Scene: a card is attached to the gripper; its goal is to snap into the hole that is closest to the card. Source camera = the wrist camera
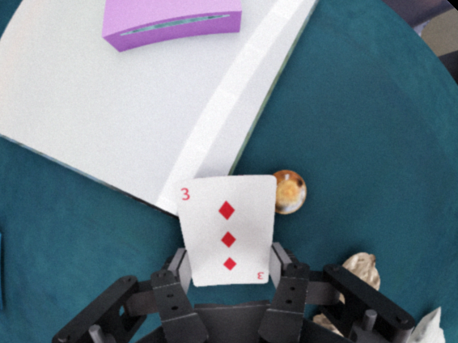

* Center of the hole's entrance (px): (173, 23)
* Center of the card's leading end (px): (224, 176)
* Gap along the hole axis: 100 mm
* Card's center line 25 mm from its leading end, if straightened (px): (227, 221)
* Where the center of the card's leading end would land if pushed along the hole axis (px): (210, 16)
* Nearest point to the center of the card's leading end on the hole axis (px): (183, 180)

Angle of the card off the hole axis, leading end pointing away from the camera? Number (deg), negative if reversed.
-18

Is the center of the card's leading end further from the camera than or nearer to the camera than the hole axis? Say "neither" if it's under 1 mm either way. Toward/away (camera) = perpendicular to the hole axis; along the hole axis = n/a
Nearer

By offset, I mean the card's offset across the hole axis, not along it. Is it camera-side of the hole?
Yes.

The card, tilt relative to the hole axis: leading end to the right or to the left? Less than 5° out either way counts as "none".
none
